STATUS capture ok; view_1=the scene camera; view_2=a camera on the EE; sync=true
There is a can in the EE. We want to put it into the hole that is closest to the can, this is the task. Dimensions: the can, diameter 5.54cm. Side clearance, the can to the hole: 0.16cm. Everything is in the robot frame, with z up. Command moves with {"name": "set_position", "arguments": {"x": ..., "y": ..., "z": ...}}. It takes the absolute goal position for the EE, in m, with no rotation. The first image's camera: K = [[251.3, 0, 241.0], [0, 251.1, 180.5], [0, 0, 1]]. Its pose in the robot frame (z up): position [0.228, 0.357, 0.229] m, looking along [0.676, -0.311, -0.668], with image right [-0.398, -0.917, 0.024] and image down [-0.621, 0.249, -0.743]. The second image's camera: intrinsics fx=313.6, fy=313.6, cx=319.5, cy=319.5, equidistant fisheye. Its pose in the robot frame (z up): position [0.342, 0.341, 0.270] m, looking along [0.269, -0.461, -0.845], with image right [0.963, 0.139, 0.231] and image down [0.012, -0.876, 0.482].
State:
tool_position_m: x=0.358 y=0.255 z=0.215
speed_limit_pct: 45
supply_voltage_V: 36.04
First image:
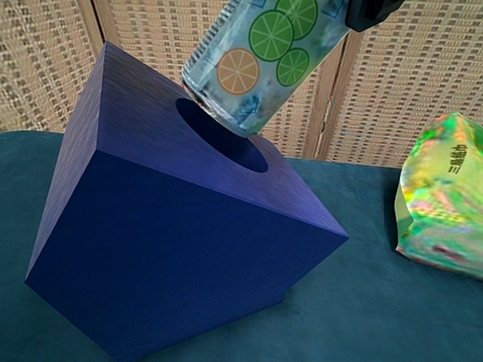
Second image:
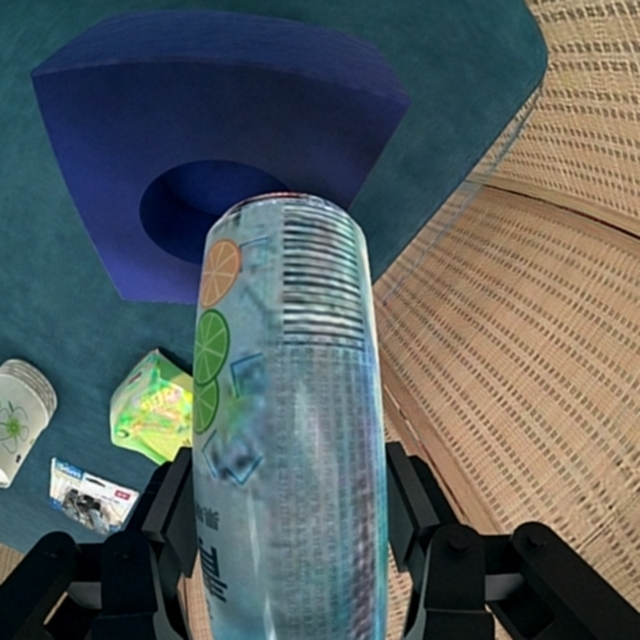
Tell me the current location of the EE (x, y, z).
x=0.358 y=0.255 z=0.215
